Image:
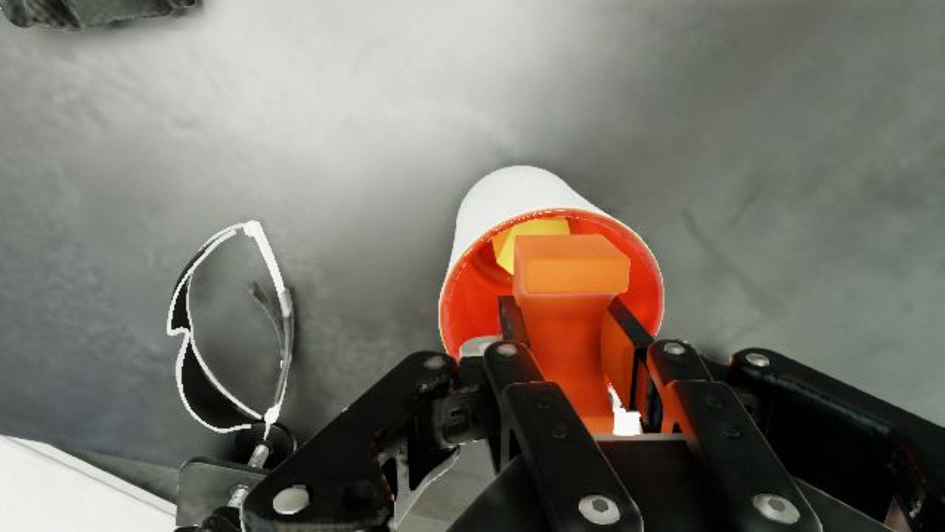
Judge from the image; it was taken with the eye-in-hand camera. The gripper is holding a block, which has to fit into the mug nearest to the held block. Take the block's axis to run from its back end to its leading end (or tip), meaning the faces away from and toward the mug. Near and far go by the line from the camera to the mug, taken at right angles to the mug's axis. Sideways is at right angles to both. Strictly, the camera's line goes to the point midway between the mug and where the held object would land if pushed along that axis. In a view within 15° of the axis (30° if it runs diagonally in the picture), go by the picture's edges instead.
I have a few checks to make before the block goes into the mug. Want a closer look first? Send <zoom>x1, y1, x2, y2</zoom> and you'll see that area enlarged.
<zoom>290, 70, 740, 520</zoom>
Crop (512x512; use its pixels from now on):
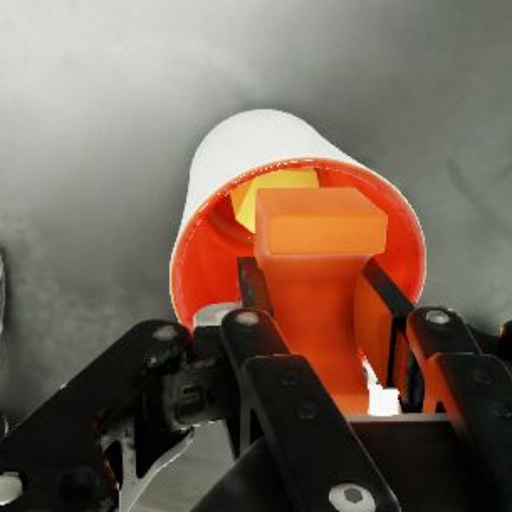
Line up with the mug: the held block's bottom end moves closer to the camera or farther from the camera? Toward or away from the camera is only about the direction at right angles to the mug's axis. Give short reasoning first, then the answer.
Leading end at (300, 282), mug at (299, 281)
Gap along the axis ≈ 20.1 mm
Pushed straight in, it lands at (289, 253)
Its miss has a component of 29.5 px closer to the camera
Scale that way ≈ 2.53 px/mm
Offset = 29.5 / 2.53 = 11.7 mm
Answer: Farther
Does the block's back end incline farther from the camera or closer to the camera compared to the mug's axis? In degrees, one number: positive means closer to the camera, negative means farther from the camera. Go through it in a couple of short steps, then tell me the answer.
Leading end at (300, 282)
20 mm back along its center line: (314, 311)
If it were straight, that would be at (314, 318)
The difference has a component of 6.6 px closer to the camera
At about 3.04 px/mm, that's 6.6 / 3.04 = 2.2 mm
Its back end leans asin(2.2 / 20) = 6° that way, so its leading end points farther from the camera
Answer: +6
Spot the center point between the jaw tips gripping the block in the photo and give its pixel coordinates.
(302, 286)
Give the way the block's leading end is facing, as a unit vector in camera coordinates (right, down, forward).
[-0.03, -0.29, 0.96]
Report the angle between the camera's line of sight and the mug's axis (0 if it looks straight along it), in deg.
31°
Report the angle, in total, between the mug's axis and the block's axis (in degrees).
7°
